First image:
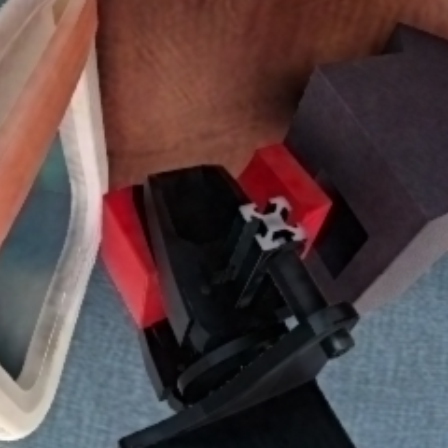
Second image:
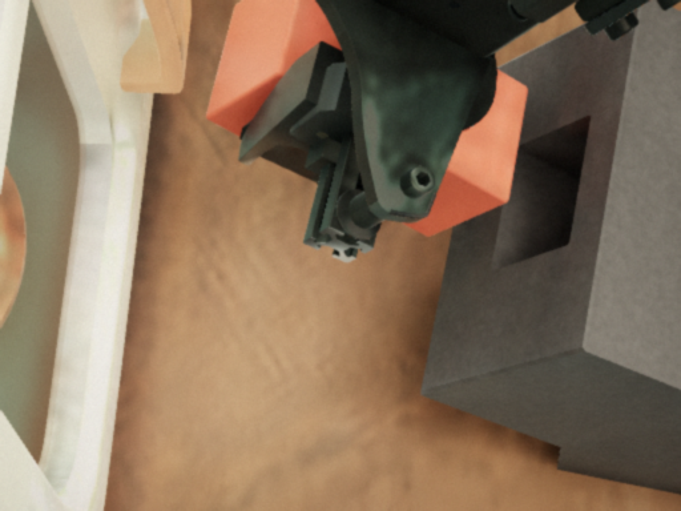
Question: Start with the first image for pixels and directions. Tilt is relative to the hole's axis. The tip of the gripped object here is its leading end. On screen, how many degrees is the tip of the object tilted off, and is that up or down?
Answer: 3°, up

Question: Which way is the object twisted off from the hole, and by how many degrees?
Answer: Counterclockwise, 6°

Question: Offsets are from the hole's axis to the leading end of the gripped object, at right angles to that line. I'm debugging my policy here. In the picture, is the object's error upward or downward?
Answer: Upward

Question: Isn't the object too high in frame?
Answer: Yes

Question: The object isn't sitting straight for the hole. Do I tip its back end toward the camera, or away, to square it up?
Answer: Away

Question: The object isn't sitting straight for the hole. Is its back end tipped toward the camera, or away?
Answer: Toward

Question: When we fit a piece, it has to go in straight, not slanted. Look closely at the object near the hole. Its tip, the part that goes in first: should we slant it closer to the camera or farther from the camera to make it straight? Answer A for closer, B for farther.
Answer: A
